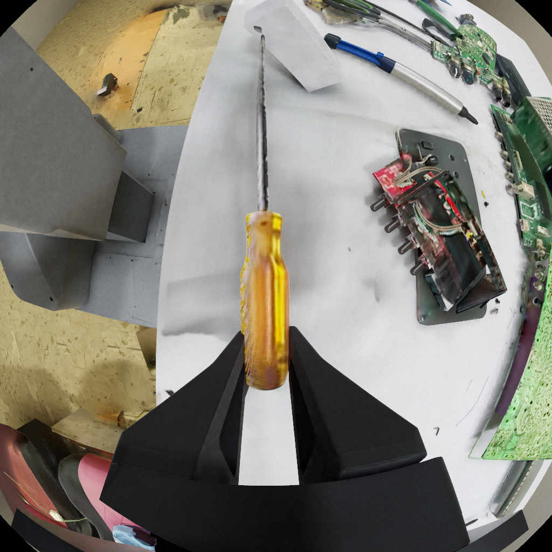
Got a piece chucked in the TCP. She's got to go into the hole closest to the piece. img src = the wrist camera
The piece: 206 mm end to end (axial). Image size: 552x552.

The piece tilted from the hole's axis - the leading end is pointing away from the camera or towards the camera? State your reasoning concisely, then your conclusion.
Leading end at [262, 35]
50 mm back along its center line: [261, 84]
If it were straight, that would be at [259, 81]
The difference has a component of 3.0 px away from the camera
At about 1.19 px/mm, that's 3.0 / 1.19 = 2.5 mm
Its rear end leans asin(2.5 / 50) = 3° that way, so its leading end points towards the camera
So: Towards
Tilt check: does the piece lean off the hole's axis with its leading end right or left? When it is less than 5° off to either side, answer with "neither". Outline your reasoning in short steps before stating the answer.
Leading end at [262, 35]
50 mm back along its center line: [261, 84]
If it were straight, that would be at [259, 81]
The difference has a component of 1.9 px right
At about 1.84 px/mm, that's 1.9 / 1.84 = 1.0 mm
Its rear end leans asin(1.0 / 50) = 1° that way, so its leading end points left
So: neither
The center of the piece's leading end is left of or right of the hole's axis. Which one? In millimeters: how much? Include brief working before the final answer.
Leading end at [262, 35], hole at [258, 29]
Gap along the axis ≈ 8.7 mm
Pushed straight in, it lands at [263, 28]
Its miss has a component of 5.0 px right
Scale that way ≈ 1.51 px/mm
Offset = 5.0 / 1.51 = 3.3 mm
So: Right, 3.3 mm
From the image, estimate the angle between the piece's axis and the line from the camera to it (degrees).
37°
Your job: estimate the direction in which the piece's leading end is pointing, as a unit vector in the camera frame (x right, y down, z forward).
[-0.01, -1.00, -0.03]
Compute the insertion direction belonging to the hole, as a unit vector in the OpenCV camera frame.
[0.01, -1.00, 0.03]
